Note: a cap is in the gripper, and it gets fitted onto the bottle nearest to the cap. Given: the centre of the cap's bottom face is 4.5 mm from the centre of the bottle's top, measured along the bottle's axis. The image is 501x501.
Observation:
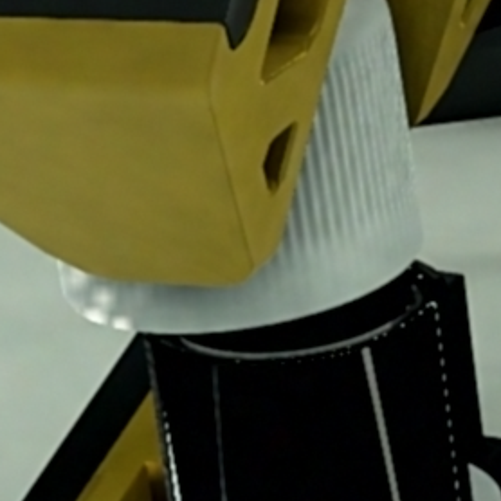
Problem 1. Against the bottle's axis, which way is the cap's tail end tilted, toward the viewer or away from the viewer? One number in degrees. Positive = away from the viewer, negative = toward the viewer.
0
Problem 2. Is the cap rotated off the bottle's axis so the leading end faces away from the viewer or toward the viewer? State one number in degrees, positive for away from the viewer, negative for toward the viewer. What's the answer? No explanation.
0
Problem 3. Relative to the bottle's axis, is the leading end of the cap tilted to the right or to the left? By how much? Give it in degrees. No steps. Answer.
right, 1°
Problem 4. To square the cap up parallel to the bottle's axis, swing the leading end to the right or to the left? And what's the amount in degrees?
left, 1°
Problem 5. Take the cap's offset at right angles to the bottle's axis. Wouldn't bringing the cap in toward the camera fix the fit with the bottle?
No
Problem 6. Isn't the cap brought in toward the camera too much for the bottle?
Yes
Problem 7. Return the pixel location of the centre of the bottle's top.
[293, 305]
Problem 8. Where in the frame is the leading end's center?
[242, 263]
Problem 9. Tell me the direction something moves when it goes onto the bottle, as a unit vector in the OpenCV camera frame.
[0.15, 0.91, 0.39]
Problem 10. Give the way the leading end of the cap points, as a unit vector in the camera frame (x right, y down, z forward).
[0.17, 0.91, 0.38]
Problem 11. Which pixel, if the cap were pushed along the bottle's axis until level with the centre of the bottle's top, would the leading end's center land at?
[250, 318]
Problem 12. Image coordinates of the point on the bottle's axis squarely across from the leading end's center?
[286, 250]
